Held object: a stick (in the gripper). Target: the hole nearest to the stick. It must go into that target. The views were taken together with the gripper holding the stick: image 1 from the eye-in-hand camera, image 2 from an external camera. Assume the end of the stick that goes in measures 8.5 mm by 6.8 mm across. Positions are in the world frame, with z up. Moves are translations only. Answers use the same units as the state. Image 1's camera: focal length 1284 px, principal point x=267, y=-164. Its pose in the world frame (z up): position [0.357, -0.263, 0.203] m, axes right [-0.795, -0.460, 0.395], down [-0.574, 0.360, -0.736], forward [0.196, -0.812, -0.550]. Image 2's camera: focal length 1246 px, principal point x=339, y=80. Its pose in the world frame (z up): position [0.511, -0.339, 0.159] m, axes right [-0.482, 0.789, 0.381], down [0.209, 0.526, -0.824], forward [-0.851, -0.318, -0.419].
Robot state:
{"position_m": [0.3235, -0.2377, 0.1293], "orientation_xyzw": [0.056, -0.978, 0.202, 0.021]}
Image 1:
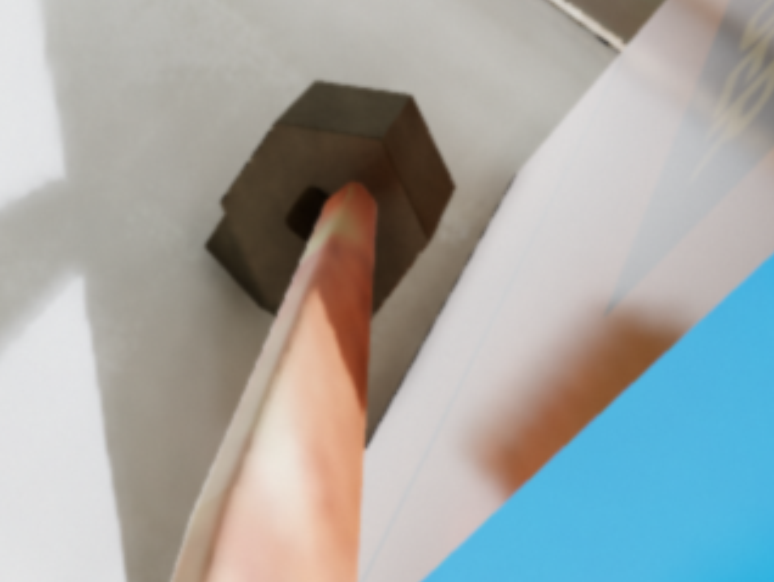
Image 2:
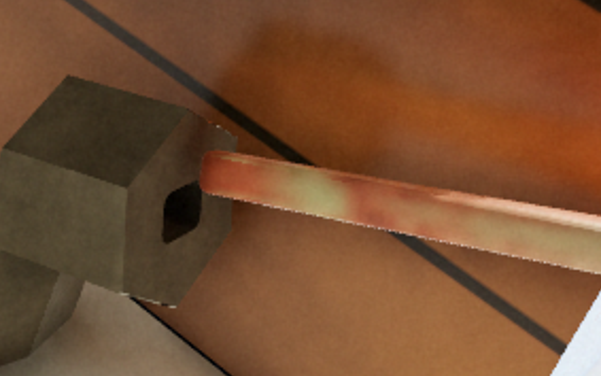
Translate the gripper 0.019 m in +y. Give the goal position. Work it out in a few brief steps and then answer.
Now at [0.3235, -0.2377, 0.1293]
Move by [0.0000, 0.0190, 0.0000]
x: 0.3235 + 0.0000 = 0.3235
y: -0.2377 + 0.0190 = -0.2187
z: 0.1293 + 0.0000 = 0.1293
Answer: [0.3235, -0.2187, 0.1293]
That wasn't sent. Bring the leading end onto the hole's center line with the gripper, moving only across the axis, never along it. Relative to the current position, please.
[0.0019, 0.0025, -0.0069]
